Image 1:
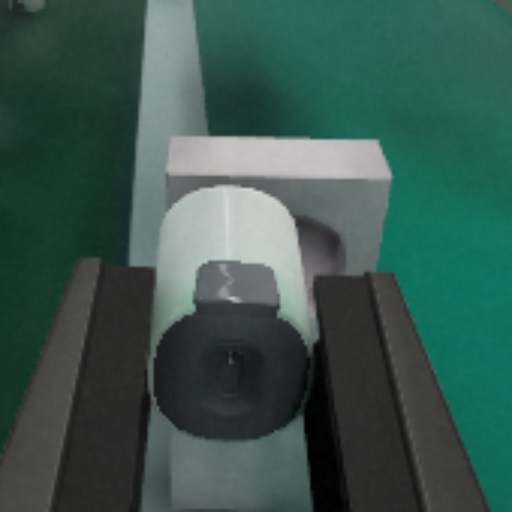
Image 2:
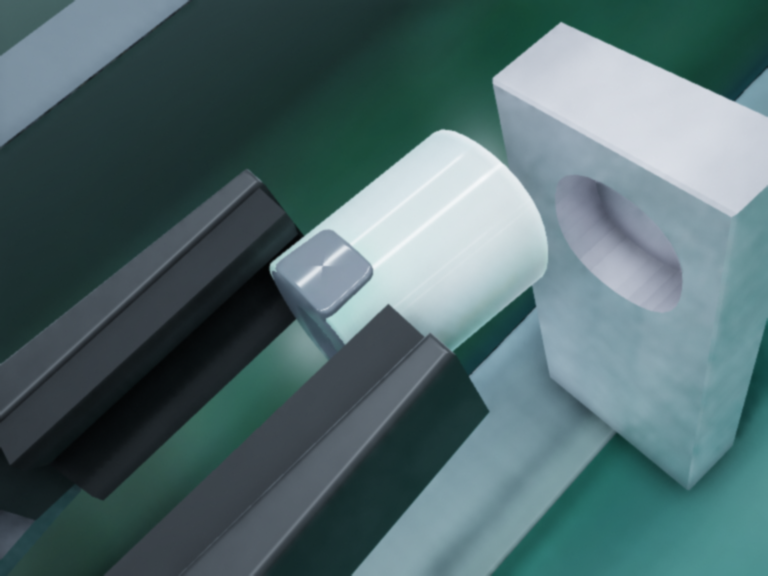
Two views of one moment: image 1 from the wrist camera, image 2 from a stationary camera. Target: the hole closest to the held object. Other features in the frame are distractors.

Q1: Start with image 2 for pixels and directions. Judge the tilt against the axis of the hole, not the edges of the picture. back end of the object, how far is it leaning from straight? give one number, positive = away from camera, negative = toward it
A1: -2°

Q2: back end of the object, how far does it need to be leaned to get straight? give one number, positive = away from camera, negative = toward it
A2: +2°

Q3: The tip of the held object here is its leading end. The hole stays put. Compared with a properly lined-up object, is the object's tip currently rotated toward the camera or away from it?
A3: The tip is rotated 2° away from the camera.

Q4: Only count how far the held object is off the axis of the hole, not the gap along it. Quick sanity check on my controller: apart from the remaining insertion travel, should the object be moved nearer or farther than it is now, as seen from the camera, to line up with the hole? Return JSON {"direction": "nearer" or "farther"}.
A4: {"direction": "farther"}

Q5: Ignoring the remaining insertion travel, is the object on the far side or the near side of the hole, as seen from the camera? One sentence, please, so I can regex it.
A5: It is on the near side.

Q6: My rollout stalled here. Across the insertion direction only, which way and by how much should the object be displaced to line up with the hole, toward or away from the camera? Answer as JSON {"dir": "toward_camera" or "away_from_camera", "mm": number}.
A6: {"dir": "away_from_camera", "mm": 7}

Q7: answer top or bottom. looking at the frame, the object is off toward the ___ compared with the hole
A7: top

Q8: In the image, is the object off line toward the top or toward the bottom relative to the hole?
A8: Toward the top

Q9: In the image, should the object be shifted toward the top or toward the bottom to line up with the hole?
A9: Toward the bottom
